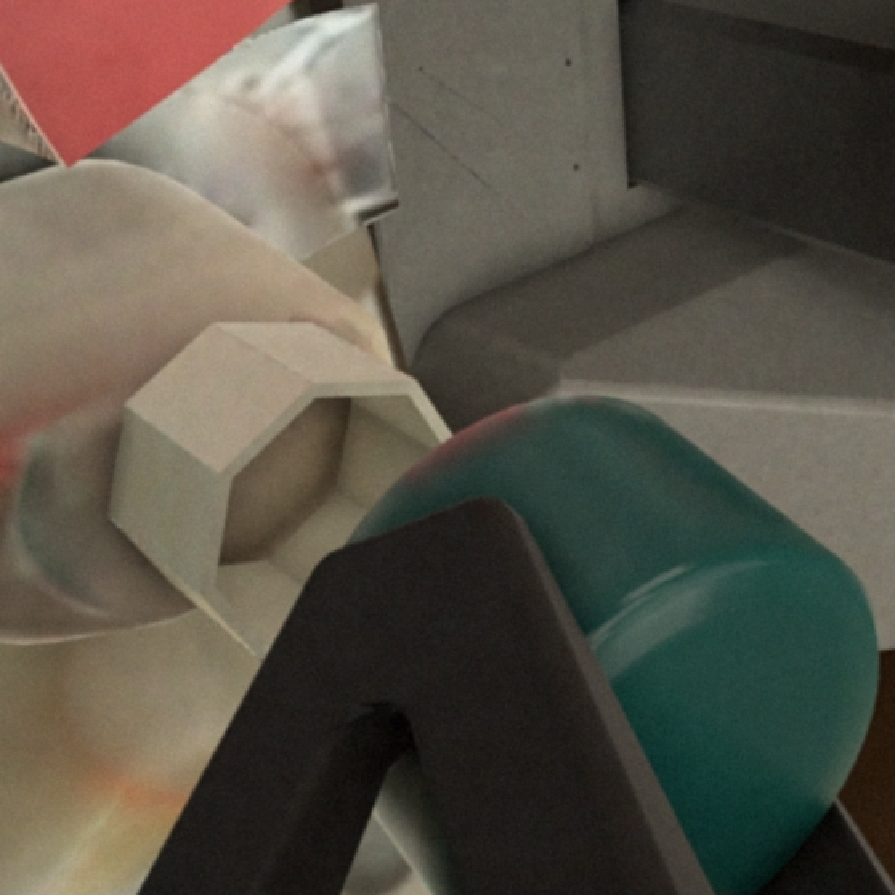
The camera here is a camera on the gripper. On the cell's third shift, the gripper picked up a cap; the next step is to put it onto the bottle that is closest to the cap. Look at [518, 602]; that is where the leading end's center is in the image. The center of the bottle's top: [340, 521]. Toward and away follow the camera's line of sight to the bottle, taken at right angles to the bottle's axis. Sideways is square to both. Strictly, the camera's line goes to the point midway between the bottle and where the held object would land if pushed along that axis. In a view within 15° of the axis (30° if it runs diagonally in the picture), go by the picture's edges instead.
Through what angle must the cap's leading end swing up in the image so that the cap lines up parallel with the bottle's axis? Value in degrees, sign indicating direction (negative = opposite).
-9
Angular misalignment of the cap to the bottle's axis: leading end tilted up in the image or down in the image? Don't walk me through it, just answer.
Up
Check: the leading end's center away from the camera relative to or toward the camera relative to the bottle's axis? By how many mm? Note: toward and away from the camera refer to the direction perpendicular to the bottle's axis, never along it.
Toward, 8.8 mm
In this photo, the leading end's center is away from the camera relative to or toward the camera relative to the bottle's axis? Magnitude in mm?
Toward, 8.8 mm
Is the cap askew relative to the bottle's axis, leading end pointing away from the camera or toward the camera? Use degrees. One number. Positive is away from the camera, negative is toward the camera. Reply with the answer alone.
1
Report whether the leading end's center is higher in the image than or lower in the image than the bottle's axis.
Higher
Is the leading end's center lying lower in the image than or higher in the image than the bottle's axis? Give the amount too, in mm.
Higher, 2.8 mm
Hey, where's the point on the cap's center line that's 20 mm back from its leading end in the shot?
[673, 764]
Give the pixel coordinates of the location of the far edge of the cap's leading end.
[633, 683]
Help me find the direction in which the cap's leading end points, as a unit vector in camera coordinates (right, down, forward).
[-0.54, -0.44, 0.72]
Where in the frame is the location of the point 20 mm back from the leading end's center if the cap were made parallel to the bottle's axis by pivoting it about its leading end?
[704, 726]
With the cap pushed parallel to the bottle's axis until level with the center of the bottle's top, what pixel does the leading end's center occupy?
[297, 455]
